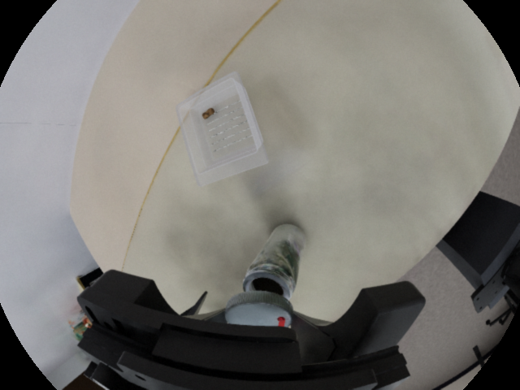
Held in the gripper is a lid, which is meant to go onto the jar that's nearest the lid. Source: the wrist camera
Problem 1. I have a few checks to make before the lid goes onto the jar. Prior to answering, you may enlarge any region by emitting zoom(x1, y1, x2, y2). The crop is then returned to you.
zoom(210, 230, 340, 360)
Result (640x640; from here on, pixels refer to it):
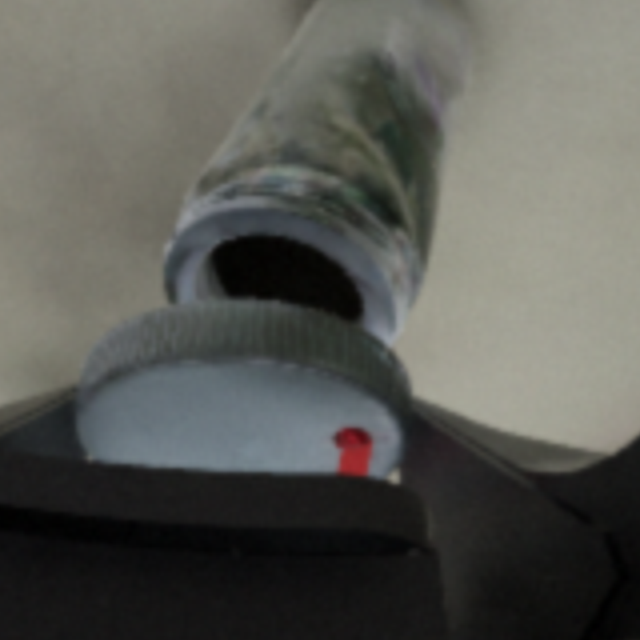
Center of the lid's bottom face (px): (245, 393)
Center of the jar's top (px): (277, 305)
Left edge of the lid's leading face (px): (82, 361)
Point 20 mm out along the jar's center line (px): (242, 377)
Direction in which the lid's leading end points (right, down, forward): [0.05, -0.39, 0.92]
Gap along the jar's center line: 25 mm
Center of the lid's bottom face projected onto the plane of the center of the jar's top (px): (288, 299)
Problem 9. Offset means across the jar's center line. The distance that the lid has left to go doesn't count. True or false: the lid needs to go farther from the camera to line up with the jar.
True
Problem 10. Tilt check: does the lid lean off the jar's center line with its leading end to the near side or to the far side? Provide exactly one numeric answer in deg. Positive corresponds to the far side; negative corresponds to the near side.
-6
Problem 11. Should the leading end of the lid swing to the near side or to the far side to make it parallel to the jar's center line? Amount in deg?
Far side, 6 deg
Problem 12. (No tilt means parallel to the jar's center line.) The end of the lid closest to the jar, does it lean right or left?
It leans left.
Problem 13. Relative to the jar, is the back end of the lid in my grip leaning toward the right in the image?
Yes
